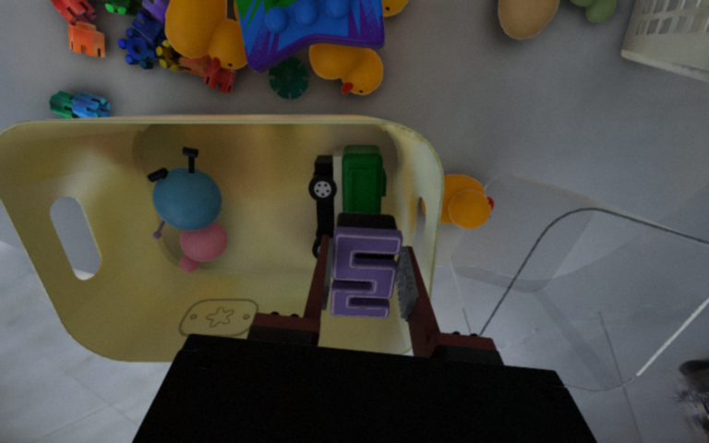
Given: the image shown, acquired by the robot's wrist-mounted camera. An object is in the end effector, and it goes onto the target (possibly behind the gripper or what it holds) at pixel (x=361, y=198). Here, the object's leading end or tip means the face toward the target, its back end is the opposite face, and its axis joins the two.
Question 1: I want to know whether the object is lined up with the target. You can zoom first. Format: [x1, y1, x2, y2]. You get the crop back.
[280, 100, 470, 290]
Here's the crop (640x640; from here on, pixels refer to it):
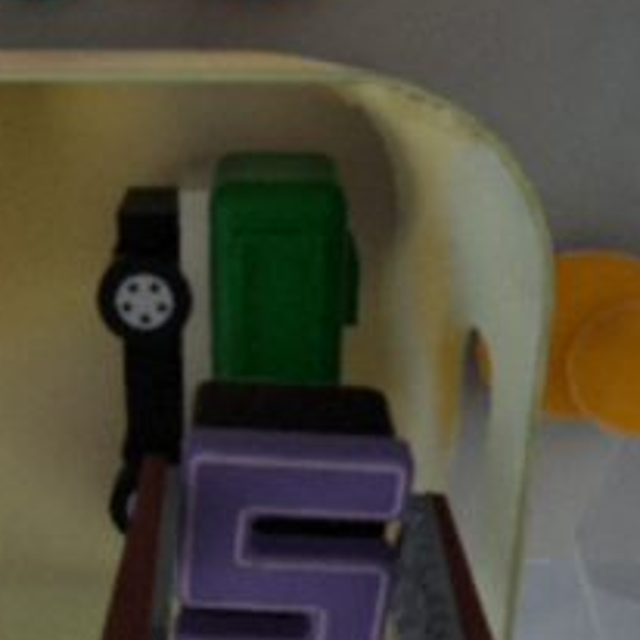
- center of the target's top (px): (276, 333)
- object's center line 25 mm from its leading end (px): (282, 589)
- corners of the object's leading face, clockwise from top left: (197, 373), (384, 383), (345, 627), (183, 620)
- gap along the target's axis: 26.3 mm
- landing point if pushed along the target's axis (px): (274, 452)
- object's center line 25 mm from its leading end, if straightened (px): (280, 577)
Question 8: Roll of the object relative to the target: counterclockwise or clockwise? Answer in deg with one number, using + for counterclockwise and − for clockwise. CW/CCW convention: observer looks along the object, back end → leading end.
-3.9
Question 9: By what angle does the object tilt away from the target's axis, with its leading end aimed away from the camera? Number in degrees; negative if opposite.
-6.5
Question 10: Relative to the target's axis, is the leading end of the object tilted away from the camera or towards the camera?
towards
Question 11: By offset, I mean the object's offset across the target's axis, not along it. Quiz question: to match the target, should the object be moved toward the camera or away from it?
Toward it
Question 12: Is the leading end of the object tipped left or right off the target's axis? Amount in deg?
left, 0.7°
